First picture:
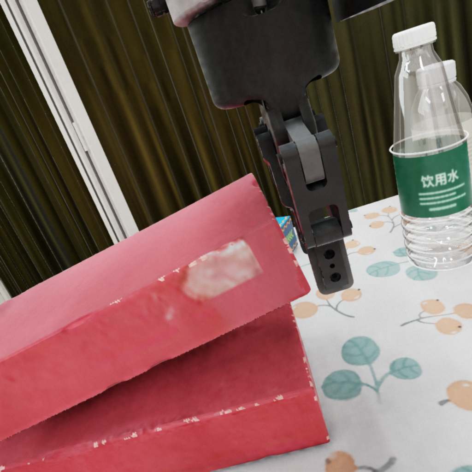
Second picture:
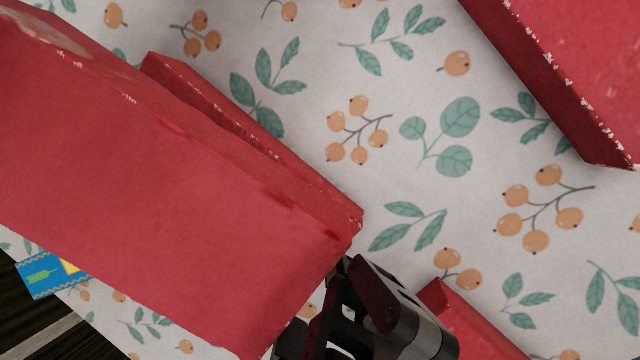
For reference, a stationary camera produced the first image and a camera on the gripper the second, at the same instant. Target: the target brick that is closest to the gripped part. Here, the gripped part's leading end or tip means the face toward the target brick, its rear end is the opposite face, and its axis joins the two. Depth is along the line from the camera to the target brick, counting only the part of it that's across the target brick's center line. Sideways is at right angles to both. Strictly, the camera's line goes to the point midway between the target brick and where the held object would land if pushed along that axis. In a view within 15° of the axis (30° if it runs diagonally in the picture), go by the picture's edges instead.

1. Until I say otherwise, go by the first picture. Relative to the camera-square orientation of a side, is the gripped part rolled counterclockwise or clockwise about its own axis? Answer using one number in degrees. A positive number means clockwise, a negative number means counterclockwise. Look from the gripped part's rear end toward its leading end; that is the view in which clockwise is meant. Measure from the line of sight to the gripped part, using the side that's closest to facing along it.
26

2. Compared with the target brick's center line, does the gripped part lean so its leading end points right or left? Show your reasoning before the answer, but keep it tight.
Leading end at [142, 325]
30 mm back along its center line: [119, 293]
If it were straight, that would be at [125, 290]
The difference has a component of 7.2 px left
At about 1.53 px/mm, that's 7.2 / 1.53 = 4.7 mm
Its rear end leans asin(4.7 / 30) = 9° that way, so its leading end points right
=> right

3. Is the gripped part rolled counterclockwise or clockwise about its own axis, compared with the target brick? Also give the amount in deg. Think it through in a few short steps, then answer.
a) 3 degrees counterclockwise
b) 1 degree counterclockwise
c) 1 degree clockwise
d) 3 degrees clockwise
Across its leading end, its midline runs from [6, 392] to [291, 251]
Matched to the target brick, that would run from [10, 386] to [293, 255]
So it's rolled about 3° counterclockwise
=> a

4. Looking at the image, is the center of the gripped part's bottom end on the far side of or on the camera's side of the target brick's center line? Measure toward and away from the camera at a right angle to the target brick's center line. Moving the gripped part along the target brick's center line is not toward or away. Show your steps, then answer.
The first picture: leading end at [142, 325], target brick at [148, 372]
The second picture: leading end at [173, 182], target brick at [218, 186]
Let g be the gap along the axis, d the offset away from the first picture's camera, and s the offset to the right in the first picture
s ≈ 10.8 mm
In the first picture it looks 31.1 mm out along the axis: 0.83 g + 0.55 d - 0.01 s = 31.1
In the second picture it looks -14.0 mm across the axis (down is positive): 0.84 d - 0.55 s = -14.0
Solving: g = 44.0 mm, d = -9.6 mm
=> camera's side
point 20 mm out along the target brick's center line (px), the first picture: [138, 352]
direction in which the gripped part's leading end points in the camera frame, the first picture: [0.46, 0.82, 0.35]
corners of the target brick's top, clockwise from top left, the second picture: [147, 47], [363, 227], [283, 314], [94, 152]
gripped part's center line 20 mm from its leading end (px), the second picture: [156, 191]
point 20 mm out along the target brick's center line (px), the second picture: [205, 191]
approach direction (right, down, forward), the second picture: [0.20, -0.18, 0.96]
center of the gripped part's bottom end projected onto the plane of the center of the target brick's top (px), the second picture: [208, 173]
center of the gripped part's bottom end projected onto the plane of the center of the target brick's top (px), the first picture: [165, 371]

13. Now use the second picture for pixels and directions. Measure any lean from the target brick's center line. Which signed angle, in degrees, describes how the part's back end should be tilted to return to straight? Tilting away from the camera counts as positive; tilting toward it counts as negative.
+6°

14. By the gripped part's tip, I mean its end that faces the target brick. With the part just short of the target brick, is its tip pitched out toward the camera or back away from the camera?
Back away from the camera

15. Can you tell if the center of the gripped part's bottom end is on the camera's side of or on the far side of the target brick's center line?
far side

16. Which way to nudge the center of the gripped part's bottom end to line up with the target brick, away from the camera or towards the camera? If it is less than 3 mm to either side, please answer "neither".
towards

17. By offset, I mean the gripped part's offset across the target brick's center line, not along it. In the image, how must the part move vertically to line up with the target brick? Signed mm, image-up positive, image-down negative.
-13.8 mm

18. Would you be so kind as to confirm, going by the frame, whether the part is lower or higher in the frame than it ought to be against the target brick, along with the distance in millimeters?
Higher, 13.8 mm
